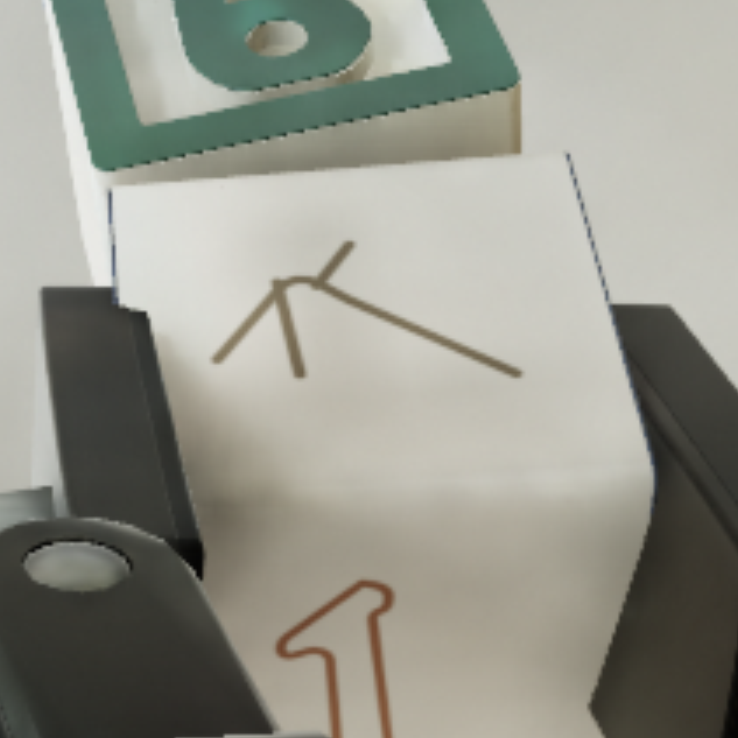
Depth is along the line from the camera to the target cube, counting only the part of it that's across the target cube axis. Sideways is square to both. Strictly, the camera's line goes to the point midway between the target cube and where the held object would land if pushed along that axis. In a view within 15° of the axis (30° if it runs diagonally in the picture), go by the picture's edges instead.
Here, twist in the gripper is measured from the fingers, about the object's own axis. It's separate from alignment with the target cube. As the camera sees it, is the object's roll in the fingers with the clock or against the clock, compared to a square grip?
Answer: against the clock
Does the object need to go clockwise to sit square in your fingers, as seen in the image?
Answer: Yes
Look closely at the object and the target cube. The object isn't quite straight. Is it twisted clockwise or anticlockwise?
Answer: clockwise
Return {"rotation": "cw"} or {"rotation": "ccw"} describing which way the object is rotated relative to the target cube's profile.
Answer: {"rotation": "cw"}
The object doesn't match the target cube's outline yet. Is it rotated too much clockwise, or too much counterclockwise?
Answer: It's rotated too much clockwise.
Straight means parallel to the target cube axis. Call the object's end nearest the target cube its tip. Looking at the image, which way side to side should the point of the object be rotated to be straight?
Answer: Left
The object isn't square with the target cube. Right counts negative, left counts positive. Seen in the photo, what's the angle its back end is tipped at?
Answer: 6°
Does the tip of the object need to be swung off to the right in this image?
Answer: No.
